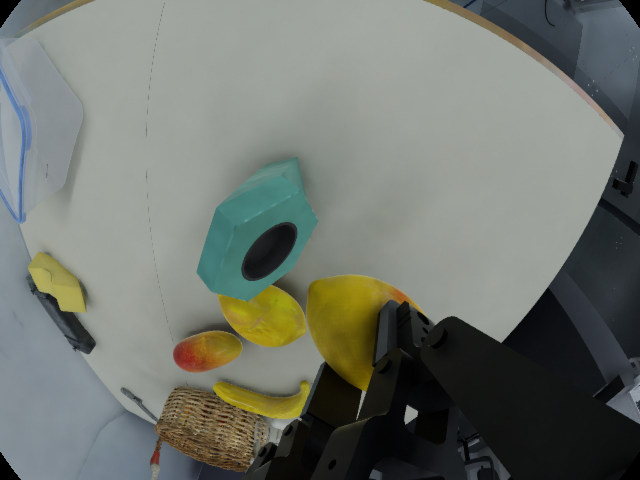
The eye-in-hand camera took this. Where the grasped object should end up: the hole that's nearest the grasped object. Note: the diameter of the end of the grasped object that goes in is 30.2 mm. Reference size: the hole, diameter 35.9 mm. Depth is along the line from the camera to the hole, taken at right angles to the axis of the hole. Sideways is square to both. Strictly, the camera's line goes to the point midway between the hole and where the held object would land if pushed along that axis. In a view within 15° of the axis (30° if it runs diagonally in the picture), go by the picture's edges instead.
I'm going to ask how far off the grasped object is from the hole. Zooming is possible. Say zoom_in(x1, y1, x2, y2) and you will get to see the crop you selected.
zoom_in(210, 180, 410, 380)
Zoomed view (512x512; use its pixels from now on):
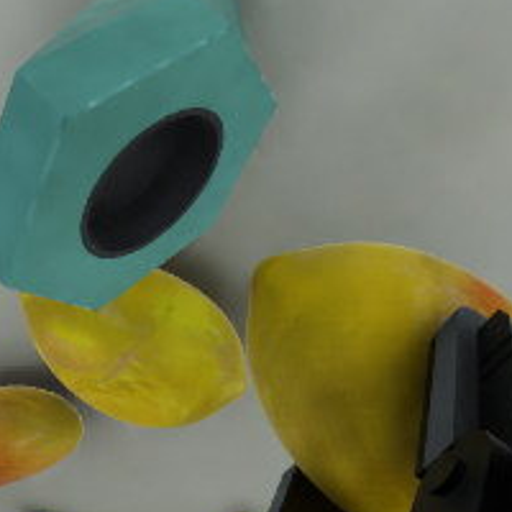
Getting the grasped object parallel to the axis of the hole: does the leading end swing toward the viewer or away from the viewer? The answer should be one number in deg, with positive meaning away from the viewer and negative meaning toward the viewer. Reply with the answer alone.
8.0
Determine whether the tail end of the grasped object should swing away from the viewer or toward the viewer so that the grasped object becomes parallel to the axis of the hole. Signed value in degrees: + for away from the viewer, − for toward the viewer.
-8.0
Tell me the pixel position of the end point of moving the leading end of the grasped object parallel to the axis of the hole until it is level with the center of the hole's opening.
(162, 177)
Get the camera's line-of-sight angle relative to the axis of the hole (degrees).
61.7
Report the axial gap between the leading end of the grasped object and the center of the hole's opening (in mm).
28.3
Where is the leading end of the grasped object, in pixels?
(258, 264)
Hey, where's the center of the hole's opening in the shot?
(156, 186)
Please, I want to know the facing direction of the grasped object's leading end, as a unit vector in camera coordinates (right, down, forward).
[-0.75, -0.62, 0.24]
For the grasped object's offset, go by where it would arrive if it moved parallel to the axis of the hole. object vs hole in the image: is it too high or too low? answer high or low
high
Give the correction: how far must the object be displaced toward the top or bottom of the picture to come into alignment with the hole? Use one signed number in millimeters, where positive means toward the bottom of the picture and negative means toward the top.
+2.2 mm
